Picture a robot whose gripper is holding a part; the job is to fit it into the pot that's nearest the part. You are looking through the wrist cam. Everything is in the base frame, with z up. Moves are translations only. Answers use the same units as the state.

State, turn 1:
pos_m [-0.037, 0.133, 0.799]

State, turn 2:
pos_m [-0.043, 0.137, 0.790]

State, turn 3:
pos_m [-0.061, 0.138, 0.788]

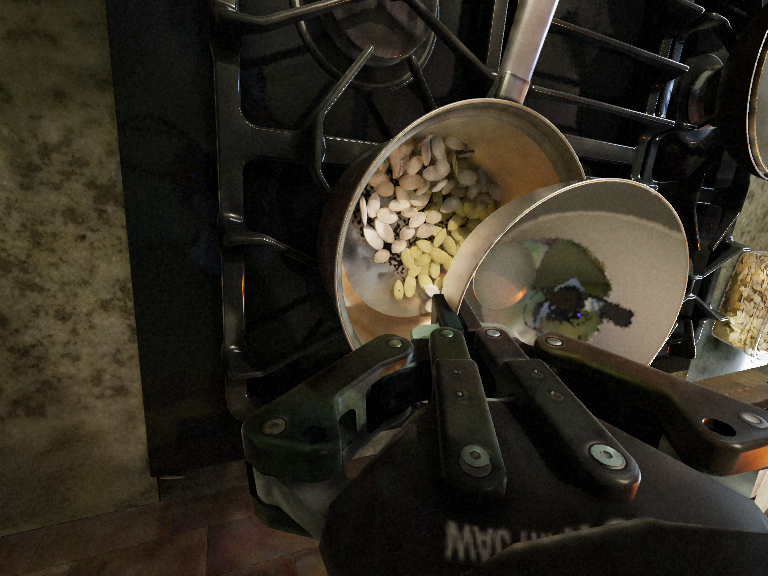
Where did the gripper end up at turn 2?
[-0.043, 0.137, 0.790]
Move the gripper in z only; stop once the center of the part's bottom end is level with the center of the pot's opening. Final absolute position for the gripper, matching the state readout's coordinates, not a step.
[-0.061, 0.138, 0.779]
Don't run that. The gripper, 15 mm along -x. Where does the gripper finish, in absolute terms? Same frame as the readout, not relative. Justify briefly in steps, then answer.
Now at [-0.061, 0.138, 0.788]
Move by [-0.015, 0.000, 0.000]
x: -0.061 - 0.015 = -0.076
y: 0.138 + 0.000 = 0.138
z: 0.788 + 0.000 = 0.788
=> [-0.076, 0.138, 0.788]
